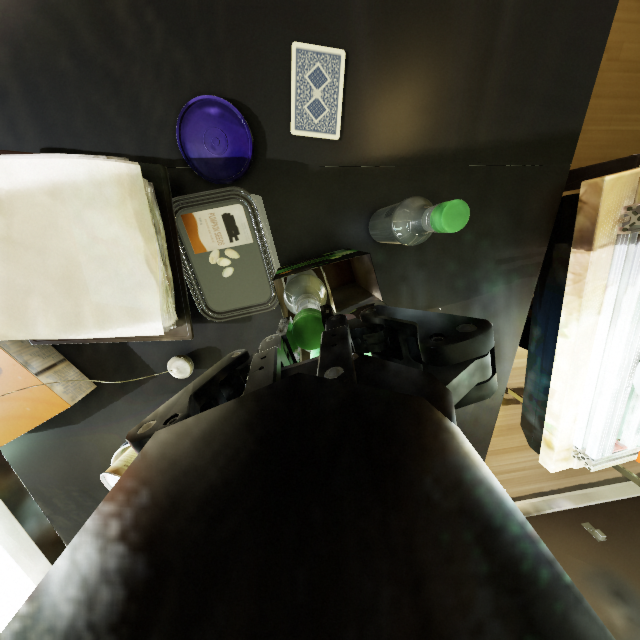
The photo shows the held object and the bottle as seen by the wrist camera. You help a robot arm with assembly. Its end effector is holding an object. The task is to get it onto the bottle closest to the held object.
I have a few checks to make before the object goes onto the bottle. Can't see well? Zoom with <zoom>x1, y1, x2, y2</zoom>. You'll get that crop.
<zoom>260, 280, 360, 380</zoom>
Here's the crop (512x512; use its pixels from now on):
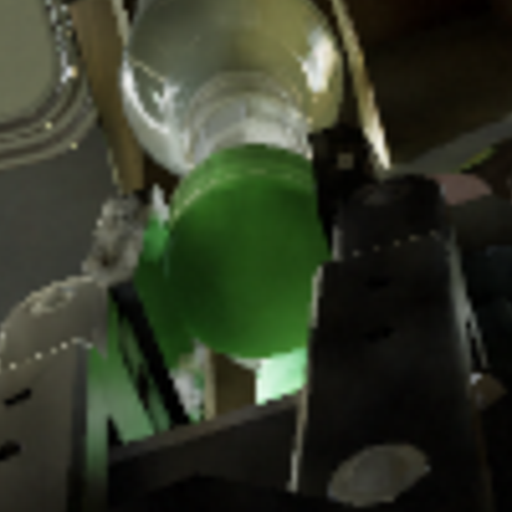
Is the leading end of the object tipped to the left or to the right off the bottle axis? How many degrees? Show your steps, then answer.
Leading end at (256, 226)
10 mm back along its center line: (257, 253)
If it were straight, that would be at (261, 252)
The difference has a component of 4.2 px to the left
At about 7.43 px/mm, that's 4.2 / 7.43 = 0.6 mm
Its tail end leans asin(0.6 / 10) = 3° that way, so its leading end points to the right
Final answer: Right, 3°
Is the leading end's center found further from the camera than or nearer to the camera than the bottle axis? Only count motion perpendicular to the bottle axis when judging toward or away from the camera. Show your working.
Leading end at (256, 226), bottle at (253, 174)
Gap along the axis ≈ 37.0 mm
Pushed straight on, it lands at (240, 150)
Its miss has a component of 25.8 px nearer to the camera
Scale that way ≈ 5.51 px/mm
Offset = 25.8 / 5.51 = 4.7 mm
Final answer: Nearer
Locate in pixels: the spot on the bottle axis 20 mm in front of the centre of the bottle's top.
(262, 213)
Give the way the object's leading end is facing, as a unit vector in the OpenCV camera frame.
[-0.06, -0.35, 0.94]
